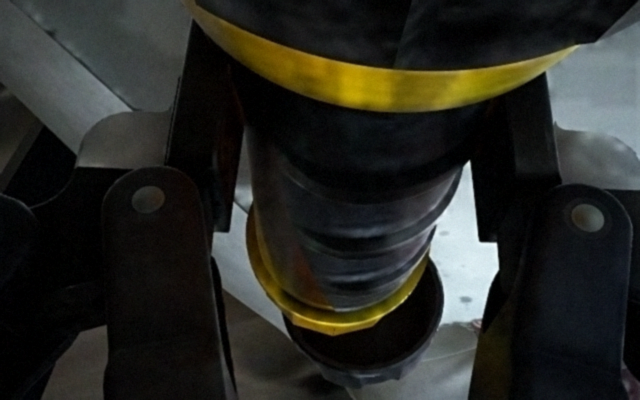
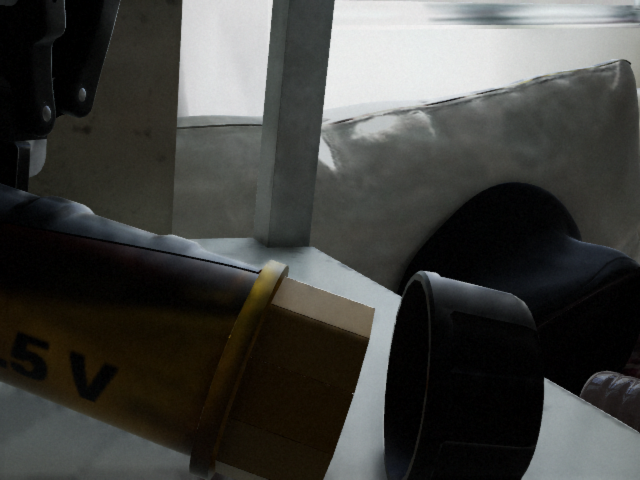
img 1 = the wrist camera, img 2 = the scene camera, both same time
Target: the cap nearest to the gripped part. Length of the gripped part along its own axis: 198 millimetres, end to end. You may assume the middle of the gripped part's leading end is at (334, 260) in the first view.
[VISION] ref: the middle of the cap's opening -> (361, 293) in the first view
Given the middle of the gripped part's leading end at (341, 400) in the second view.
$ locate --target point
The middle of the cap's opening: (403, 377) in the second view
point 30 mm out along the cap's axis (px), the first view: (359, 248)
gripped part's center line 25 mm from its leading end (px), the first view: (338, 232)
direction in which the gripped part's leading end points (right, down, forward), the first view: [-0.03, 0.38, 0.92]
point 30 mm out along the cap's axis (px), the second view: (280, 359)
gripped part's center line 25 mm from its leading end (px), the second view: (238, 364)
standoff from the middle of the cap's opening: 14.7 mm
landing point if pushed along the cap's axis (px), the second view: (405, 409)
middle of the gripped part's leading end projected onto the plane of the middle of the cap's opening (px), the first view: (336, 281)
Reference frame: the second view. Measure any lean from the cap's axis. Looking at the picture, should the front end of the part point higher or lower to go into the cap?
higher
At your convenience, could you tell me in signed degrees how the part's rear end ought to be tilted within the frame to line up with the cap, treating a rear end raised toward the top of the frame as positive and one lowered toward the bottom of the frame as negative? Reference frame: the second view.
-11.3°
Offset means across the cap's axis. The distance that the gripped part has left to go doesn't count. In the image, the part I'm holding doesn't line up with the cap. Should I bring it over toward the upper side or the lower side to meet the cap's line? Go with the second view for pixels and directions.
upper
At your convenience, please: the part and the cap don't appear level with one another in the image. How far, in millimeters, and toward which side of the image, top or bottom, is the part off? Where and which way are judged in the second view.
Toward the bottom, 7.3 mm
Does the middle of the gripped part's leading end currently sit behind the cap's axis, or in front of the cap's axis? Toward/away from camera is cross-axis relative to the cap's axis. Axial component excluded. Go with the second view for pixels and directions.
in front
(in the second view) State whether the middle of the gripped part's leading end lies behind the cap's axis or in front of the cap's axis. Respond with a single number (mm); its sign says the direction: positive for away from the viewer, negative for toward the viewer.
-5.6
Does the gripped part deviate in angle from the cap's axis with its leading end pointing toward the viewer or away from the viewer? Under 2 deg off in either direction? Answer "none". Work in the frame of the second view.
none
